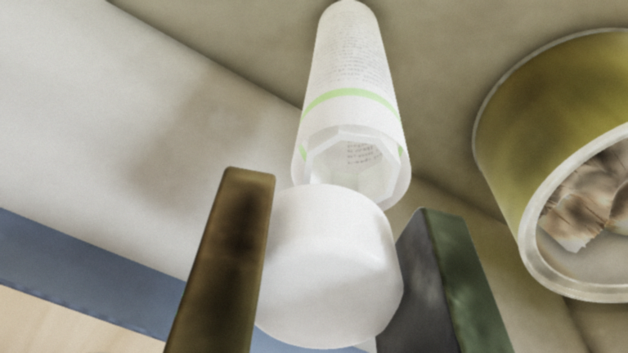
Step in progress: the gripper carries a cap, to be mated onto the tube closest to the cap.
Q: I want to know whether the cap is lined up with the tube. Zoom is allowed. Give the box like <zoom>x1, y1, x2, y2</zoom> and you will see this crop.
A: <zoom>220, 100, 470, 350</zoom>
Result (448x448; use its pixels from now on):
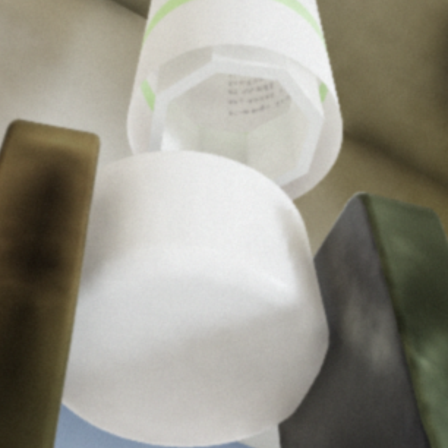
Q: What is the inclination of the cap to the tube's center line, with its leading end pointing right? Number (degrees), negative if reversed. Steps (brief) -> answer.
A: Leading end at (180, 250)
10 mm back along its center line: (181, 330)
If it were straight, that would be at (175, 335)
The difference has a component of 5.8 px right
At about 11.69 px/mm, that's 5.8 / 11.69 = 0.5 mm
Its back end leans asin(0.5 / 10) = 3° that way, so its leading end points left
Answer: -3
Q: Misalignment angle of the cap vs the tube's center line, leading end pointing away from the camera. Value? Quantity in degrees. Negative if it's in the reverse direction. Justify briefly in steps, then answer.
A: If it were straight, the cap would be seen about 46° from end-on
It's seen about 42° from end-on
Its back end leans 46 - 42 = 4° towards the camera, so its leading end points away from the camera
Answer: 4
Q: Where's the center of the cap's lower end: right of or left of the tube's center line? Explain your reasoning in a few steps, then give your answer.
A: Leading end at (180, 250), tube at (233, 135)
Gap along the axis ≈ 14.3 mm
Pushed straight on, it lands at (186, 158)
Its miss has a component of 47.5 px left
Scale that way ≈ 8.96 px/mm
Offset = 47.5 / 8.96 = 5.3 mm
Answer: left
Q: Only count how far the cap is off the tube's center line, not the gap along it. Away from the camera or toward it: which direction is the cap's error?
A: Away from the camera.
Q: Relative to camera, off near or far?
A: Far
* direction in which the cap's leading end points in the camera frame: [0.01, -0.55, 0.84]
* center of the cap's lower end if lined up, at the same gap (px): (236, 226)
